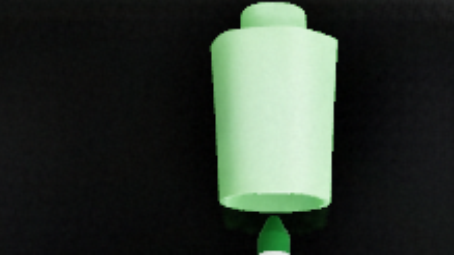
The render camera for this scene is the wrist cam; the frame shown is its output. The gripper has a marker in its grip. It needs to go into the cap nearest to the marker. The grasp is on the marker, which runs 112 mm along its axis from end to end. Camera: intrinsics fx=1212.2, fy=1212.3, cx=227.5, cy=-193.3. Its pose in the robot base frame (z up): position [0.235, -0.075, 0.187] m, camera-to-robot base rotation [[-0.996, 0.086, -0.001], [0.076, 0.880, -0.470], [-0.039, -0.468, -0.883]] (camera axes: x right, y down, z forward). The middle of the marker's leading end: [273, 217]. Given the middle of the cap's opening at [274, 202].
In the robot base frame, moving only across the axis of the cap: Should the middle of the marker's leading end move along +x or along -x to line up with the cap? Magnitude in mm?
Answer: -x, 0.2 mm
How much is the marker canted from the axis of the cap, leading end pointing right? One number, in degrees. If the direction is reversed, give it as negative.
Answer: 0
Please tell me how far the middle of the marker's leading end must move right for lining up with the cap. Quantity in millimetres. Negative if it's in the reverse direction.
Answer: 0.2
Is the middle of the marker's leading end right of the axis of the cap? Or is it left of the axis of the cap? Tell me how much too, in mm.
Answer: Left, 0.2 mm
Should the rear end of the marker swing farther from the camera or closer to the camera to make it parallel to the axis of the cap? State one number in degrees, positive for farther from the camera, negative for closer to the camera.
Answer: 18
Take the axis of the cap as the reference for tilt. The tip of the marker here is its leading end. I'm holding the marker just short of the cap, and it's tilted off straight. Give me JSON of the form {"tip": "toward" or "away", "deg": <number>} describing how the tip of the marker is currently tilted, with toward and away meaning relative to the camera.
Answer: {"tip": "away", "deg": 18}
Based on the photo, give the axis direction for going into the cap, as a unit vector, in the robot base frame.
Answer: [-0.09, -1.00, 0.00]
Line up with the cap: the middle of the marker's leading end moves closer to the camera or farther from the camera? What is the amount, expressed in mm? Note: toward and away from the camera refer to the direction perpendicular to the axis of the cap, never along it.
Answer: Farther, 0.4 mm
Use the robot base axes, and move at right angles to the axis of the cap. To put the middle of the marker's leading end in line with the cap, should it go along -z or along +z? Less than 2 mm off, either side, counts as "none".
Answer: none
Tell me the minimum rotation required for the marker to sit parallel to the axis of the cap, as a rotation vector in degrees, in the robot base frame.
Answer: [-18, 2, 0]
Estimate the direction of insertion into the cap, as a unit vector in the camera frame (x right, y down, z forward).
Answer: [0.01, -0.88, 0.47]
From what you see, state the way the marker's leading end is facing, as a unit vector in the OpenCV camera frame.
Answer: [0.02, -0.70, 0.72]
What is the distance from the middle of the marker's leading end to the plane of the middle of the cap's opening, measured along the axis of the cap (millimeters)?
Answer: 2.1 mm
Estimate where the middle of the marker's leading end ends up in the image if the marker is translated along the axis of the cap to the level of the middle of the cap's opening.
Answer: [273, 202]
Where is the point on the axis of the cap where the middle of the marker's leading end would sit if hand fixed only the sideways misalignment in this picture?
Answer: [274, 218]
